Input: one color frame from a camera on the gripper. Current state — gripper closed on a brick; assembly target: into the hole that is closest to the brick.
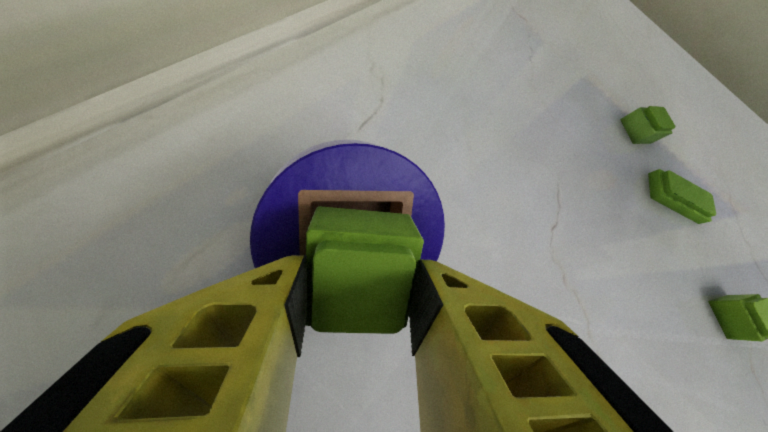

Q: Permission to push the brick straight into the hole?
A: Not yet. Tilt the brick's tail end 9.3° right, pivoting on its leading end. Twist it 2.6° counterclockwise, as seen from its tail end. Then slide it straight in.
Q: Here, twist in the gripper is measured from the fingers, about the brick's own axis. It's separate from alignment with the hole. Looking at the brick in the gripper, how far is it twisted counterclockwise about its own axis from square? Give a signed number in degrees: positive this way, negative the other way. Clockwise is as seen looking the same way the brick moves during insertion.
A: -1.2
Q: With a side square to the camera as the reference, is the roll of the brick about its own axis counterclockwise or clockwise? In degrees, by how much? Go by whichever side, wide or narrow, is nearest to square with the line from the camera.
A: 7.8° clockwise
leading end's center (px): (360, 251)
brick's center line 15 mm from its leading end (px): (361, 276)
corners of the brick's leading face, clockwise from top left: (316, 205), (411, 214), (397, 291), (312, 287)
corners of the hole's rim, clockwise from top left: (310, 201), (403, 201), (395, 279), (311, 286)
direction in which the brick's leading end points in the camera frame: [-0.10, -0.36, 0.93]
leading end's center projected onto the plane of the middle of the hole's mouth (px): (357, 244)
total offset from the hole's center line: 0.2 mm
